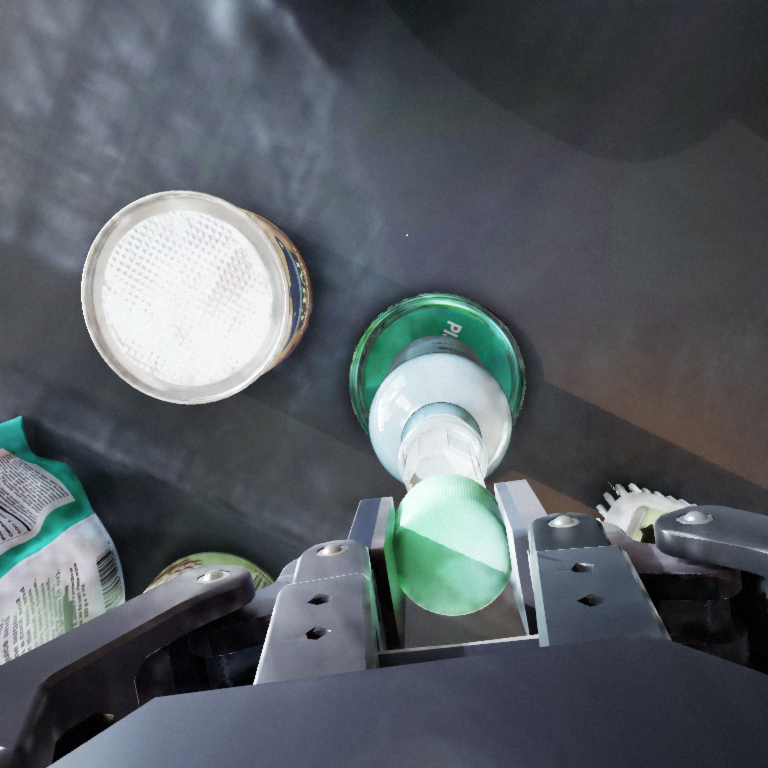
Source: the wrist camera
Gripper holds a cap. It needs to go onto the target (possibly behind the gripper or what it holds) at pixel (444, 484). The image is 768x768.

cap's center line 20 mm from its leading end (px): x=451, y=553
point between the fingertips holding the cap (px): x=449, y=531
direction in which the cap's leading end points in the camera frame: [0.07, -0.08, 0.99]
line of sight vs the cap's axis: 16.5°
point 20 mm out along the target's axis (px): x=446, y=512
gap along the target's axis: 12.5 mm
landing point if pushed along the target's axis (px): x=447, y=507
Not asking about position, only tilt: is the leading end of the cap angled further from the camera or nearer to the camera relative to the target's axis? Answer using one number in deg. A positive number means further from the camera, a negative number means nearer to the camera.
5.0
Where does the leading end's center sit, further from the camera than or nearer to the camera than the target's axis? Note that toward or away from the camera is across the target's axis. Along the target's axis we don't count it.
further
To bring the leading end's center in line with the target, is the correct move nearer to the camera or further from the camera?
nearer
